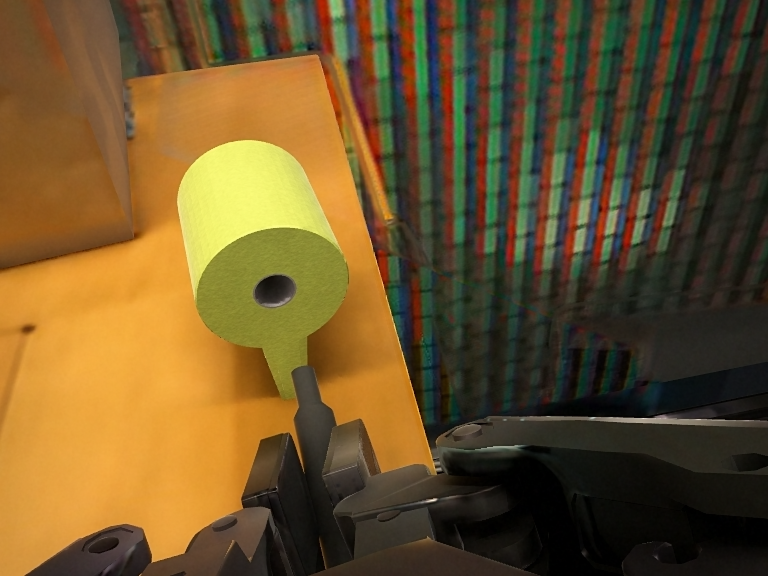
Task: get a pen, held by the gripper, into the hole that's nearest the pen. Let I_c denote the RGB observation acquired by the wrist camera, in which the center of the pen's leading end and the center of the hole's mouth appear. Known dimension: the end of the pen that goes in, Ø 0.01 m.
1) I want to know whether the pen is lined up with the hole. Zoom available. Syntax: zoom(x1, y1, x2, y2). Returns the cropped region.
zoom(160, 210, 460, 510)
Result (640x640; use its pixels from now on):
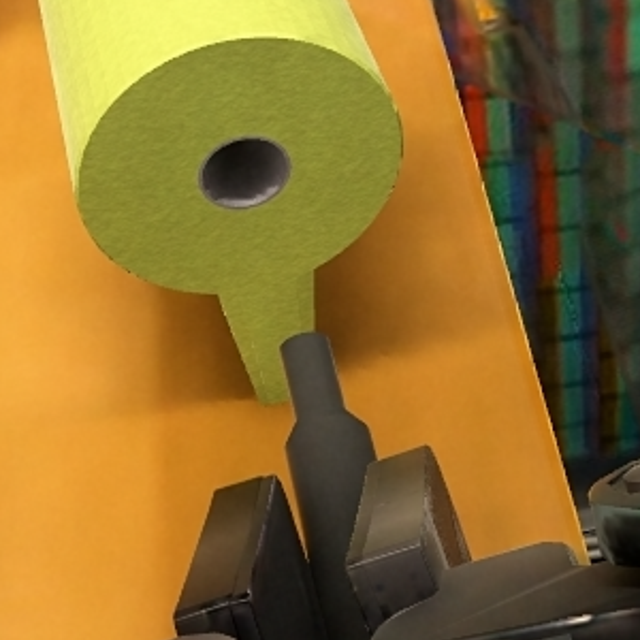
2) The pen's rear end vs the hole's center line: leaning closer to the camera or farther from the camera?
farther
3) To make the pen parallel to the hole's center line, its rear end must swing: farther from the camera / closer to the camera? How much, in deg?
closer, 12°
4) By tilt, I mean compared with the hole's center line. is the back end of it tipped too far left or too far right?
left
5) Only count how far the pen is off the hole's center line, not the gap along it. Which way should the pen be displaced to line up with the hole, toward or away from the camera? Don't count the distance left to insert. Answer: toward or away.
toward
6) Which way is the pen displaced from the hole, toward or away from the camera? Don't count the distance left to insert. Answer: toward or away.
away
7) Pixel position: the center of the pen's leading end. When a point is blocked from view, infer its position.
(304, 345)
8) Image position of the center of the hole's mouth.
(245, 173)
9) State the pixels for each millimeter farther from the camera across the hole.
5.7
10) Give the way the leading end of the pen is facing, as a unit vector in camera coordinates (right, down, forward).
[-0.27, -0.77, 0.58]
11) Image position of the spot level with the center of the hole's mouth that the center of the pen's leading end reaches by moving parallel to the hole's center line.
(252, 186)
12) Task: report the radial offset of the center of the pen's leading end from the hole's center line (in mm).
2.6 mm
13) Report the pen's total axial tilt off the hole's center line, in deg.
12°
